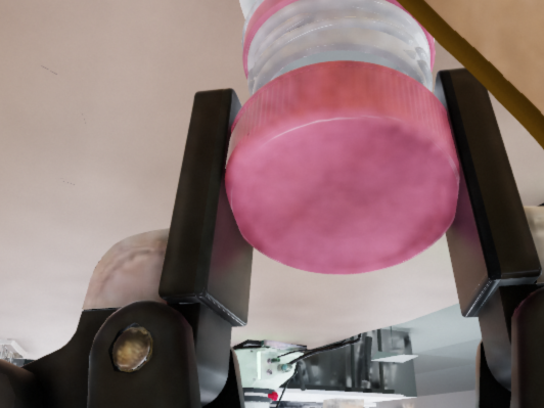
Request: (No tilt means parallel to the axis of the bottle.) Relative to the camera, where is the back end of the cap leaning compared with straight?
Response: Toward the camera

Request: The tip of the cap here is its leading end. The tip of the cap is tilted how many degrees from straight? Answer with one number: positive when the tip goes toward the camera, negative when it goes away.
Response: -15°
